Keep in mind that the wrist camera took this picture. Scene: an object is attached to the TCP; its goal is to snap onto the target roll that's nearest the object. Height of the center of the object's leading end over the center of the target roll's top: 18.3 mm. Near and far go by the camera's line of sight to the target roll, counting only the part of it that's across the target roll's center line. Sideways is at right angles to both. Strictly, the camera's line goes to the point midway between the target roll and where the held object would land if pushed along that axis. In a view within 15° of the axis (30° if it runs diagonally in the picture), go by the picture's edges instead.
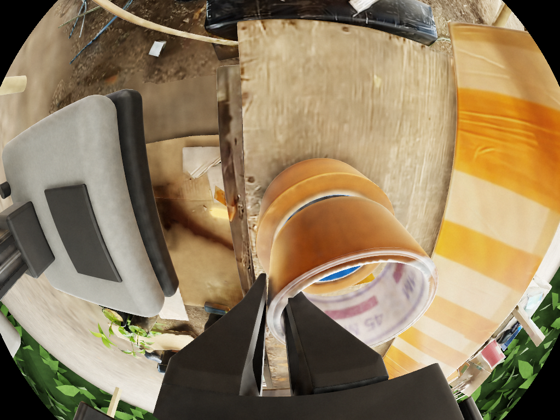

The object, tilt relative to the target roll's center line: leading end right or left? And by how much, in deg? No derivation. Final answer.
5 degrees right

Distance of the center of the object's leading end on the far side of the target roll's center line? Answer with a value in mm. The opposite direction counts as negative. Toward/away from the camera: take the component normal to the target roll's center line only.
-1.1

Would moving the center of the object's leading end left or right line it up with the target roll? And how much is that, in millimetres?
1.3 mm left

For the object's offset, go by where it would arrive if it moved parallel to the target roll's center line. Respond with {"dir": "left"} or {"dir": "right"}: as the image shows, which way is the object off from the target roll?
{"dir": "right"}
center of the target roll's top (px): (330, 245)
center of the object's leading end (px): (338, 259)
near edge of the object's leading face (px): (314, 202)
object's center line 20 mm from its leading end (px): (344, 281)
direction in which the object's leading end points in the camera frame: [0.04, -0.47, 0.88]
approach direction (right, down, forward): [-0.04, -0.43, 0.90]
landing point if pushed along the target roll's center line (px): (331, 243)
